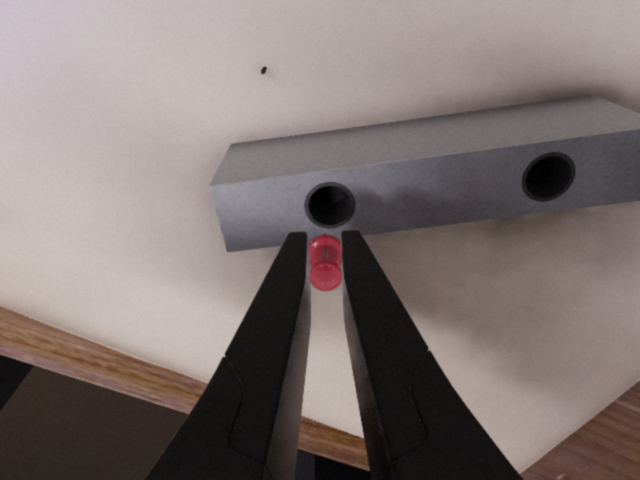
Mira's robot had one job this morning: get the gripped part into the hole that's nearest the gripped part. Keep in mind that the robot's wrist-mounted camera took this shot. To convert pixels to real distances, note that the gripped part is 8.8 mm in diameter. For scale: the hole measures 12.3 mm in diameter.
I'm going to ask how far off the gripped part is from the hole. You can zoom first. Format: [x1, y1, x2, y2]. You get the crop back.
[230, 140, 430, 340]
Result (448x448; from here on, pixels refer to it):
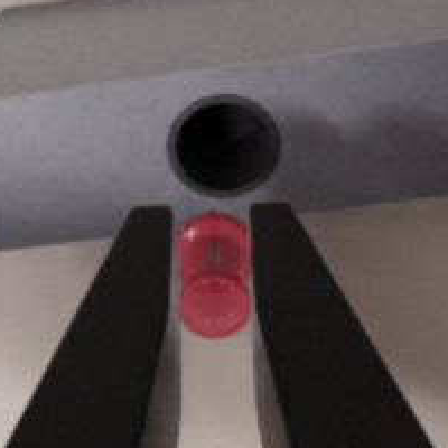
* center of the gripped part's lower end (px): (212, 207)
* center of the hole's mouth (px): (223, 147)
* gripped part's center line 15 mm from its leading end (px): (213, 264)
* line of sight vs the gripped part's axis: 23 deg
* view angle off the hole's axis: 25 deg
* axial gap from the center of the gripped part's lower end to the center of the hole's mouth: 14.7 mm
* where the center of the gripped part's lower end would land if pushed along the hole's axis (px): (210, 153)
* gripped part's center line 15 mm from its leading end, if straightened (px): (215, 275)
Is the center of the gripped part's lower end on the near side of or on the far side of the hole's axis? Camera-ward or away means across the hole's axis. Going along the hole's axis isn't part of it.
far side
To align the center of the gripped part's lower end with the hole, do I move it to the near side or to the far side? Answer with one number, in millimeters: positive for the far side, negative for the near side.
-0.7
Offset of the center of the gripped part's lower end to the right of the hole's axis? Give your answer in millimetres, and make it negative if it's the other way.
-1.8
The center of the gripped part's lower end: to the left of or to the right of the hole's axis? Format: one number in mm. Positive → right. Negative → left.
-1.8
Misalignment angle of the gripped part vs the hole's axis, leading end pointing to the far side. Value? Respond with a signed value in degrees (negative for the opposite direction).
5
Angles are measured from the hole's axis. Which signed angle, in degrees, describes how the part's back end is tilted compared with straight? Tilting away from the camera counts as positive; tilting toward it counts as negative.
-5°
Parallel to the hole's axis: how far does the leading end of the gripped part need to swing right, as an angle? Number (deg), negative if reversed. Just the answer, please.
0
